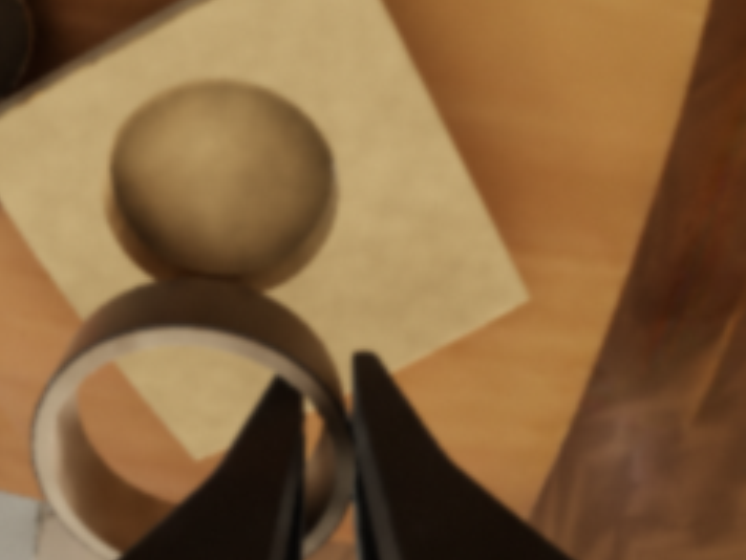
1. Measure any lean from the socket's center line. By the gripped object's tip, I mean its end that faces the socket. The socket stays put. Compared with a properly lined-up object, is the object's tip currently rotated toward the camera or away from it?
The tip is rotated 8° away from the camera.
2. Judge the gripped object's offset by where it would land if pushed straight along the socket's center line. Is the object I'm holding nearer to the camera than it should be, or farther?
It's farther than it should be.
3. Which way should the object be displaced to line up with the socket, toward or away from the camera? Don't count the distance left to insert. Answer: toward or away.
toward
